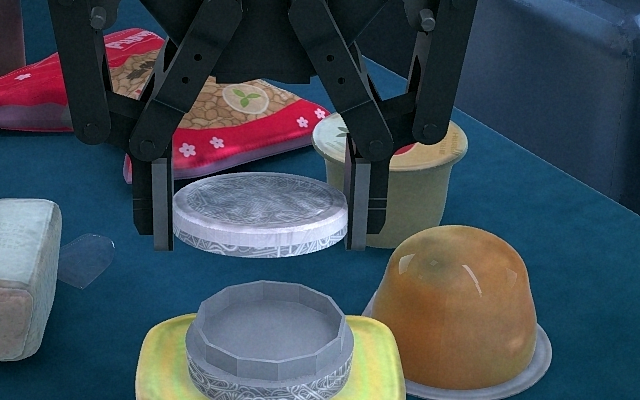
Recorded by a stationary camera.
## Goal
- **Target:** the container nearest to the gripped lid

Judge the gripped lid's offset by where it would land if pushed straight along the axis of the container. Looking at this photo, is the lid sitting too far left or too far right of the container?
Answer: It's sitting too far left.
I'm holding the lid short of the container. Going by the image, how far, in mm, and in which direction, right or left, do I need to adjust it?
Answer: 4 mm, right
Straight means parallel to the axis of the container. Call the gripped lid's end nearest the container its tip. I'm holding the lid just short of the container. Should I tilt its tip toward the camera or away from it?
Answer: Away from the camera.
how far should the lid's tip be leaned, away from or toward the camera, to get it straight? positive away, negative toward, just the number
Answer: +8°
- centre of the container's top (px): [270, 319]
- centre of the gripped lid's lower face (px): [260, 225]
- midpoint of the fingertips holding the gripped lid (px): [259, 234]
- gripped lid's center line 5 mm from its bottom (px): [260, 211]
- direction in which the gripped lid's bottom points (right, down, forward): [-0.02, 0.94, 0.33]
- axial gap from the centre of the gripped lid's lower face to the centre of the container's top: 40 mm
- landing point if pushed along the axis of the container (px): [259, 319]
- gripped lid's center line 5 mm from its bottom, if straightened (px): [260, 212]
